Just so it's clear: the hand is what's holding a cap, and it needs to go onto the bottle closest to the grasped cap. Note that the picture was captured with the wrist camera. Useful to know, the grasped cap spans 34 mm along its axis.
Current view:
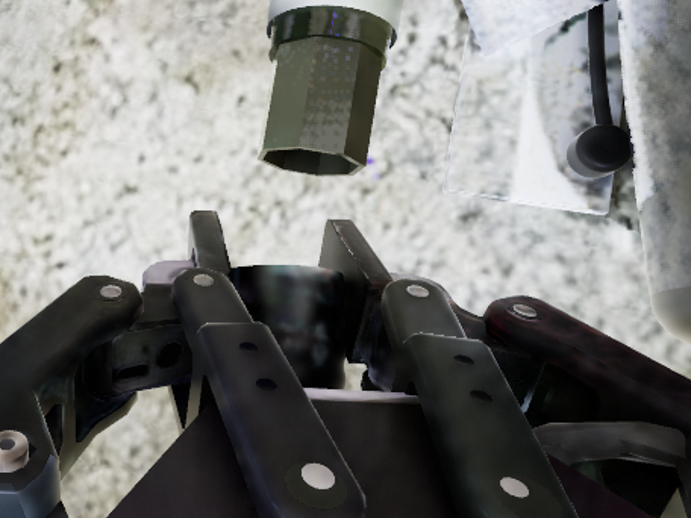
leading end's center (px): x=278, y=276
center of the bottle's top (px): x=309, y=162
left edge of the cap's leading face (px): x=215, y=275
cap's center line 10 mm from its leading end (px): x=278, y=316
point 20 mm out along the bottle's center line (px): x=295, y=245
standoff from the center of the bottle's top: 27.1 mm
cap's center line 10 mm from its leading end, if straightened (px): x=271, y=315
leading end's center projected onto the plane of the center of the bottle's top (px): x=296, y=169
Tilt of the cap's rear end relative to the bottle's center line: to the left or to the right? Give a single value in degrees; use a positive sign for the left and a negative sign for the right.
-9
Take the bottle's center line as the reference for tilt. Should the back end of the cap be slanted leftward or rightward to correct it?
It should be slanted leftward.
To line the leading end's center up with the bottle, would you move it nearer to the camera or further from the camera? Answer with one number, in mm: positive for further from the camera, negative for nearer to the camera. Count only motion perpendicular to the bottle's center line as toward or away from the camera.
-8.2
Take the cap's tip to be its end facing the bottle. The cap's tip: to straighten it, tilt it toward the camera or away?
Toward, by 5°.
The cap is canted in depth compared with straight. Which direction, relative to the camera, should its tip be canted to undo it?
Toward the camera
